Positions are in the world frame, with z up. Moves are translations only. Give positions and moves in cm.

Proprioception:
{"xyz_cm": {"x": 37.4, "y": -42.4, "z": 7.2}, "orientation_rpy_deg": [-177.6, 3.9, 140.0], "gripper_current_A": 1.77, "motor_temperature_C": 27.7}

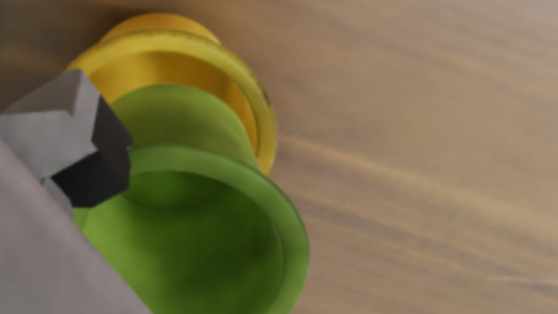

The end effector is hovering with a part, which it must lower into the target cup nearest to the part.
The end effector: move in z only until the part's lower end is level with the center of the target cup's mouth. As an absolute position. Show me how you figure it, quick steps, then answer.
Now at {"x": 37.4, "y": -42.4, "z": 7.2}
Move by {"x": 0.0, "y": 0.0, "z": -0.3}
x: 37.4 + 0.0 = 37.4
y: -42.4 + 0.0 = -42.4
z: 7.2 - 0.3 = 6.9
=> {"x": 37.4, "y": -42.4, "z": 6.9}
